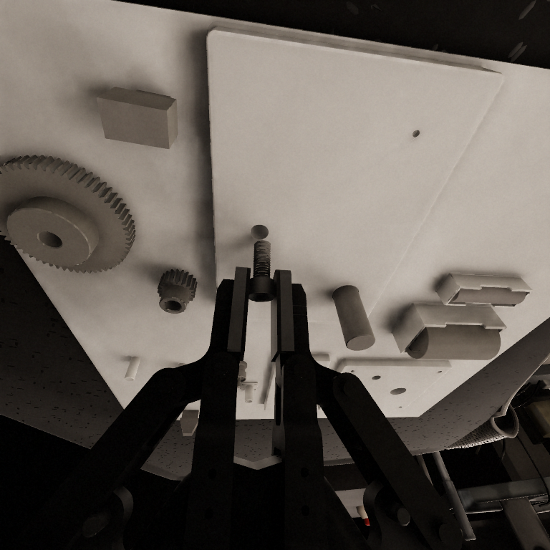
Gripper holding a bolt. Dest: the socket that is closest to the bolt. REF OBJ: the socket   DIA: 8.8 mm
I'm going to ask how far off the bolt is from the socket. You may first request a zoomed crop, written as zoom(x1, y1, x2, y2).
zoom(210, 200, 310, 300)
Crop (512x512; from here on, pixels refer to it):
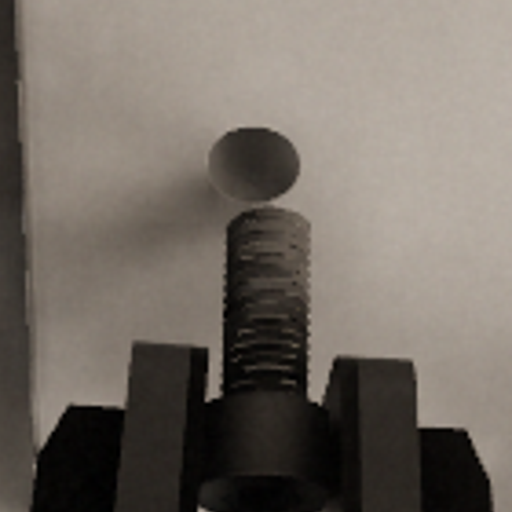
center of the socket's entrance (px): [253, 166]
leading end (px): [268, 227]
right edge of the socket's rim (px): [298, 165]
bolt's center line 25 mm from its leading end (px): [262, 466]
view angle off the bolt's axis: 59.5 degrees
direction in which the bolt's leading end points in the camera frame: [0.00, -0.91, 0.41]
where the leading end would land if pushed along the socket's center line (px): [267, 192]
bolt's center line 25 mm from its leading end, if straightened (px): [274, 409]
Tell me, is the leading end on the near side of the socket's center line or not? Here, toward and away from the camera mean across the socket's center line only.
no
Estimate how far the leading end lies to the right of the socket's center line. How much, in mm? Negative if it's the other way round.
1
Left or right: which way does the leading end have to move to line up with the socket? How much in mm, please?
left, 1 mm
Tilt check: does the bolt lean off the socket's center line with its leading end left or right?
right
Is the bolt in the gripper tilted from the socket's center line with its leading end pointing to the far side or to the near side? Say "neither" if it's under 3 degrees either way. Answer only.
near side
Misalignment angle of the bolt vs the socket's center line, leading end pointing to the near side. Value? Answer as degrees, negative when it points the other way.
21.5
